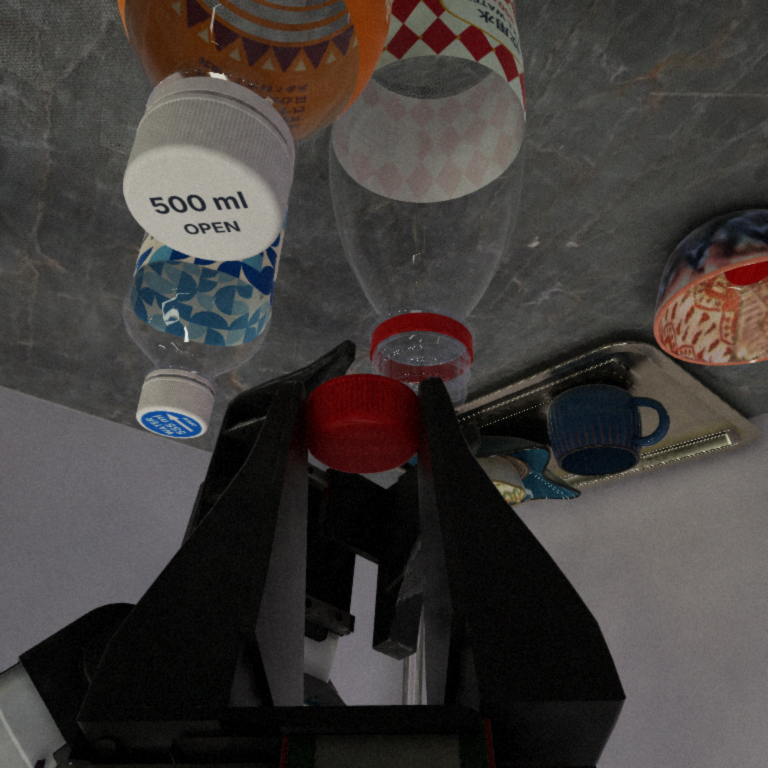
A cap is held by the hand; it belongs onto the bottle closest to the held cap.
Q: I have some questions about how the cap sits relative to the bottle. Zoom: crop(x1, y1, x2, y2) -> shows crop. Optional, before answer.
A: crop(200, 250, 580, 630)
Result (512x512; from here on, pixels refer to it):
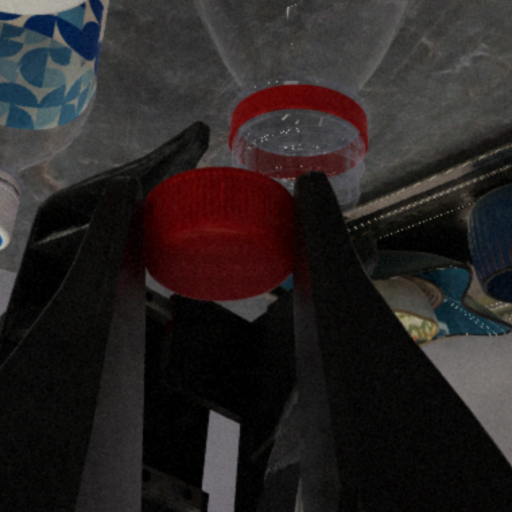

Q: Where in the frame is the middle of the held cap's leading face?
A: (220, 211)

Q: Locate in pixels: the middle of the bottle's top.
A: (296, 197)

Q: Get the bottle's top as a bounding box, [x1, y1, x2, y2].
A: [235, 166, 358, 225]

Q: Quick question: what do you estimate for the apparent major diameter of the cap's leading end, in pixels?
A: 151

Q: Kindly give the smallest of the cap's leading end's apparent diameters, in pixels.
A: 84

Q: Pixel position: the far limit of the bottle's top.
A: (293, 225)

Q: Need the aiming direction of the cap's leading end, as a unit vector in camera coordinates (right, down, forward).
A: [-0.01, -0.81, 0.58]

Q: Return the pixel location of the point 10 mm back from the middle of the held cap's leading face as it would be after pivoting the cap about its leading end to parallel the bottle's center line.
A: (216, 259)

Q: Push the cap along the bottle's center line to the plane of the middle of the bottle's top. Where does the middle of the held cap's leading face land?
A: (222, 185)

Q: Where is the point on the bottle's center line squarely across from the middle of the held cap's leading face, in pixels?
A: (296, 223)

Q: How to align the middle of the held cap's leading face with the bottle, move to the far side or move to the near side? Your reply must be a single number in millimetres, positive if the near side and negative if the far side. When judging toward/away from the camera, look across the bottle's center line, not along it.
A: -3.4

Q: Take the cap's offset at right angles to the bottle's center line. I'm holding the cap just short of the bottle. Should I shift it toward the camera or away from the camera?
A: I should shift it away from the camera.

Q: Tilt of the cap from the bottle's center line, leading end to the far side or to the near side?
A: far side

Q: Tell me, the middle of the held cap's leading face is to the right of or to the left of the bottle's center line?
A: left

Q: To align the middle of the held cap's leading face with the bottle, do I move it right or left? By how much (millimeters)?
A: 14.5 mm right

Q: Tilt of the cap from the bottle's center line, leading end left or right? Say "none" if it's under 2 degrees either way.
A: left

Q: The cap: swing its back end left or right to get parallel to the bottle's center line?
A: left
